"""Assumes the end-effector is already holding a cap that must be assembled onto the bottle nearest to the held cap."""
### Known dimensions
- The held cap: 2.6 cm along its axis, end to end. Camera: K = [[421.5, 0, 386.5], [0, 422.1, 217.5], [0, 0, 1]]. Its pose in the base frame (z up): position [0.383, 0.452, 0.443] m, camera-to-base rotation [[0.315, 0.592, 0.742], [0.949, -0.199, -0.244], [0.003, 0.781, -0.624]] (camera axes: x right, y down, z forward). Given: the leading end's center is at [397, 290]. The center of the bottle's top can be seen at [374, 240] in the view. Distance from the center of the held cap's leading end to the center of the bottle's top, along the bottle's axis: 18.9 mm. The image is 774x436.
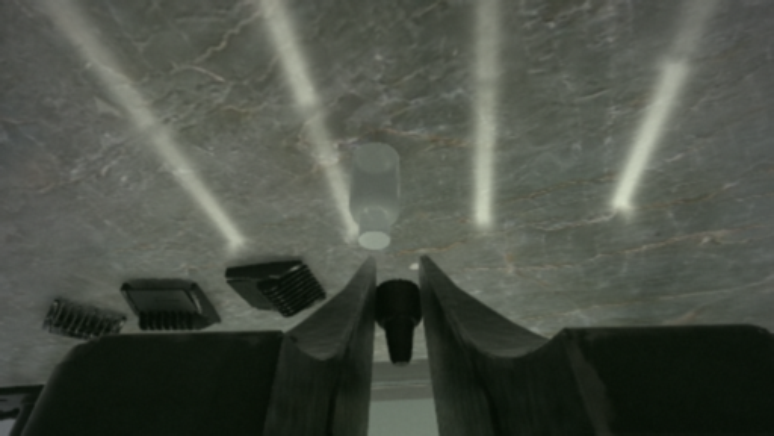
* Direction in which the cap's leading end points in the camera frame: [-0.03, -0.77, 0.64]
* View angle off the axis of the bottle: 54°
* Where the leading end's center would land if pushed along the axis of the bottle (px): [396, 245]
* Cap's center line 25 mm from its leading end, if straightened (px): [398, 363]

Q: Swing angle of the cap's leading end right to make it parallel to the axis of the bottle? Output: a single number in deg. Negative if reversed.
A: 2

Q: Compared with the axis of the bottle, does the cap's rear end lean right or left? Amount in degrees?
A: Right, 2°

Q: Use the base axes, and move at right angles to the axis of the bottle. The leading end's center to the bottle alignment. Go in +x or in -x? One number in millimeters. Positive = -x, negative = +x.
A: 5

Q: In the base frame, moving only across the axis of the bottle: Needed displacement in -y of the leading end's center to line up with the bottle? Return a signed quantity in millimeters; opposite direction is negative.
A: 7

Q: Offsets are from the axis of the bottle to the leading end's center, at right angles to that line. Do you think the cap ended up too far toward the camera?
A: No

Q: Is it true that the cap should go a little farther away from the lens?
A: No

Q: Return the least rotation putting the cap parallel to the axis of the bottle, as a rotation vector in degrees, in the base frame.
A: [2, 0, 0]

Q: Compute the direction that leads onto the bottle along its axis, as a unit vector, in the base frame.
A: [0.00, 0.00, -1.00]

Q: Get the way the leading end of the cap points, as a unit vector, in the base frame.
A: [0.01, -0.03, -1.00]
